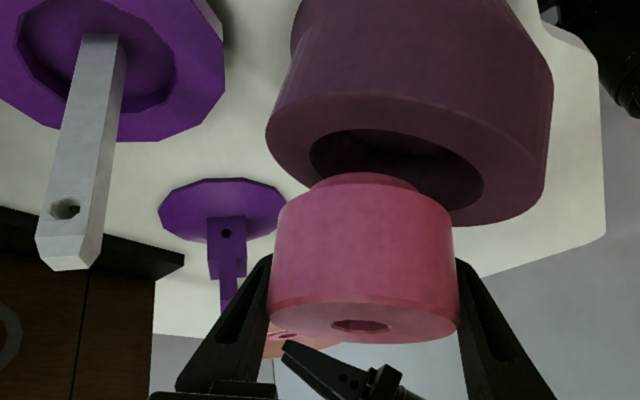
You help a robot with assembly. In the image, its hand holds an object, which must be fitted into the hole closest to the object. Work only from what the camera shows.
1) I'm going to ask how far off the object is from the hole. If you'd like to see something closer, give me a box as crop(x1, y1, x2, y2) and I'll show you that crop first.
crop(180, 10, 560, 390)
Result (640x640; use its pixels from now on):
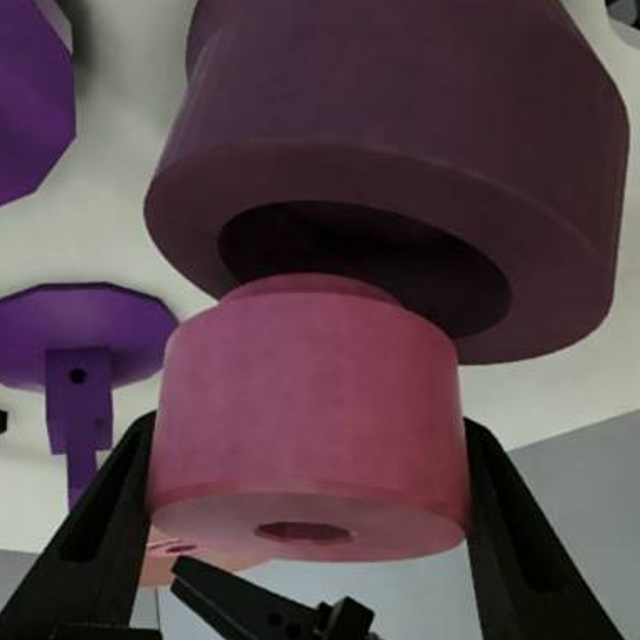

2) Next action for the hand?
Swing the object's tail end 12° left and 10° away from the camera, pivoting on its leading end. Shift the object 9 mm right and 11 mm towards the camera. Then push it straight in.

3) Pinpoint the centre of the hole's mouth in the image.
(356, 282)

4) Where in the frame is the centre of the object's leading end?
(308, 326)

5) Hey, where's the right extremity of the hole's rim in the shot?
(504, 318)

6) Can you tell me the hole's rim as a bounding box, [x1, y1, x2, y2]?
[217, 200, 512, 341]

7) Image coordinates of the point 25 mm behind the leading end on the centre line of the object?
(306, 410)

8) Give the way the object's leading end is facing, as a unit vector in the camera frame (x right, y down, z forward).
[0.07, -0.87, 0.49]

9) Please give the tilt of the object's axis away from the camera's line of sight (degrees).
61

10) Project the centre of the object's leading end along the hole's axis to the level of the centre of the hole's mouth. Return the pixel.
(318, 289)

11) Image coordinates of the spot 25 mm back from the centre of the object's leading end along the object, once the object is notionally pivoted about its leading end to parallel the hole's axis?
(285, 411)
